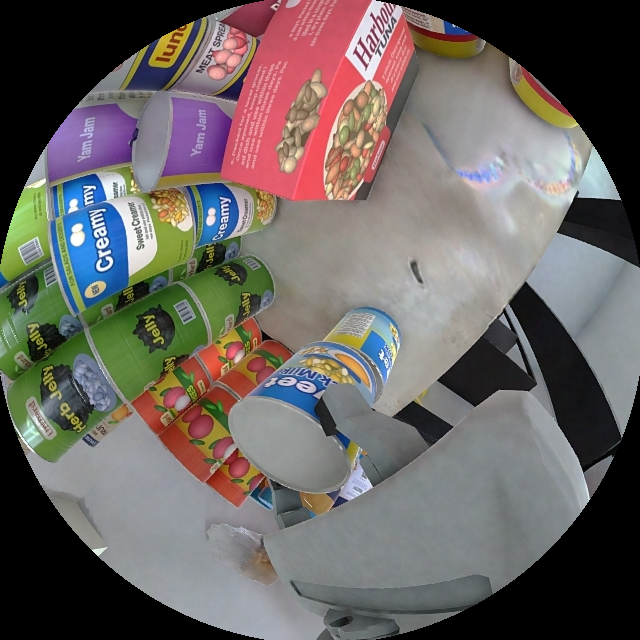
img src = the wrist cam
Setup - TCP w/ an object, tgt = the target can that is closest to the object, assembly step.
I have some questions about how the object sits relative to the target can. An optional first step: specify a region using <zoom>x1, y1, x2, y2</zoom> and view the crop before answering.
<zoom>260, 270, 470, 480</zoom>
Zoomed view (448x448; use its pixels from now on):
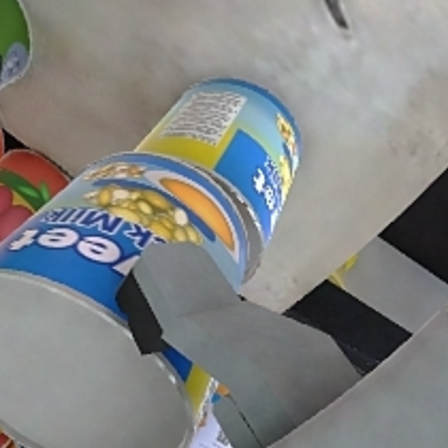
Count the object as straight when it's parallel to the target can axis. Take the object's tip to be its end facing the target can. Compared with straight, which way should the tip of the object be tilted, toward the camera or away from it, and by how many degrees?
Toward the camera, 15°
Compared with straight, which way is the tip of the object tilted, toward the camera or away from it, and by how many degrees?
Away from the camera, 15°
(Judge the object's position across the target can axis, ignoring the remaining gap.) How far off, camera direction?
10.0 mm too close to the camera.
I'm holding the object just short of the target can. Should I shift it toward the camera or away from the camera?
I should shift it away from the camera.
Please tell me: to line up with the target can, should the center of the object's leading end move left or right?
Right
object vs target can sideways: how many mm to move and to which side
6.5 mm, right
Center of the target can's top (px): [177, 232]
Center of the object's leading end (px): [150, 243]
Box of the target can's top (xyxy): [100, 157, 262, 293]
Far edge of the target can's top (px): [147, 274]
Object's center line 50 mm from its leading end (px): [94, 327]
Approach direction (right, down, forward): [0.48, -0.45, 0.75]
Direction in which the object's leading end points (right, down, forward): [0.36, -0.26, 0.89]
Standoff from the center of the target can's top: 20.7 mm
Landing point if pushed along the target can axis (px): [173, 210]
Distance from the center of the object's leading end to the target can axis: 11.9 mm
